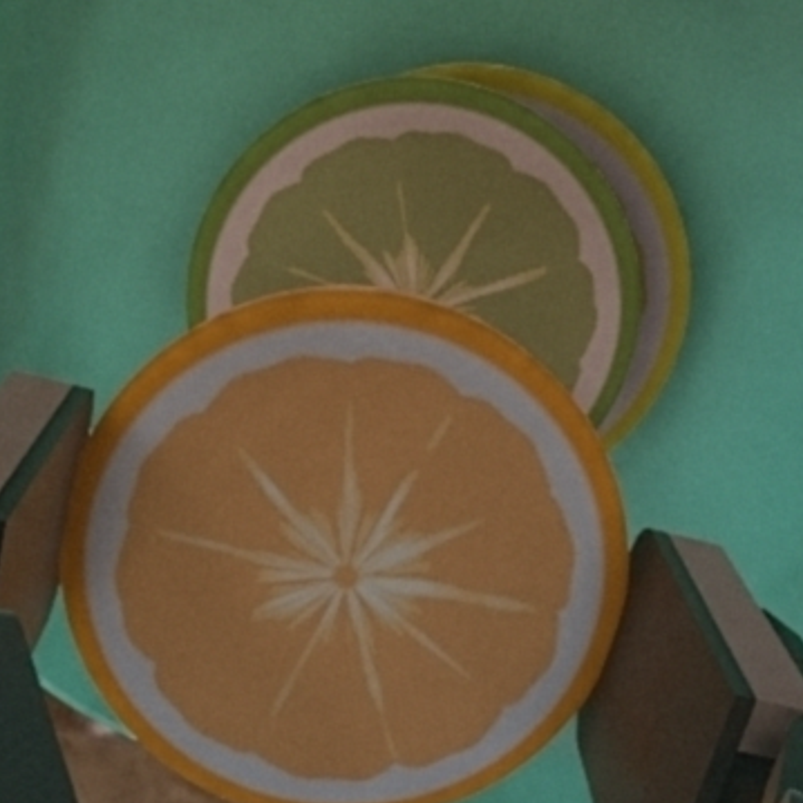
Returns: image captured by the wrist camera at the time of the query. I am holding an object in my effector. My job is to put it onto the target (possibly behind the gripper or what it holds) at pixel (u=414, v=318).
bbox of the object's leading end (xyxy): [81, 283, 605, 776]
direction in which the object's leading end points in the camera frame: [-0.05, -0.38, 0.92]
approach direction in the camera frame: [-0.02, -0.47, 0.88]
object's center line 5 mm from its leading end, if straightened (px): (345, 569)
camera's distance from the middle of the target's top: 17.3 cm
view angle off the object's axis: 20°

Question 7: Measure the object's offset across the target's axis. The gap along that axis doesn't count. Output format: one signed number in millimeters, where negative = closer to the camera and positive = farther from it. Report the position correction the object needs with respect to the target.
-11.0
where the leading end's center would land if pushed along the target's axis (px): (354, 411)
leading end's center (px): (346, 545)

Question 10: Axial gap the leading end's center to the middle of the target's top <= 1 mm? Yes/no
no

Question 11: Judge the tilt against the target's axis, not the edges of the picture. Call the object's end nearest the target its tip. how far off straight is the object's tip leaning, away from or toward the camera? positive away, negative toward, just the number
+5°
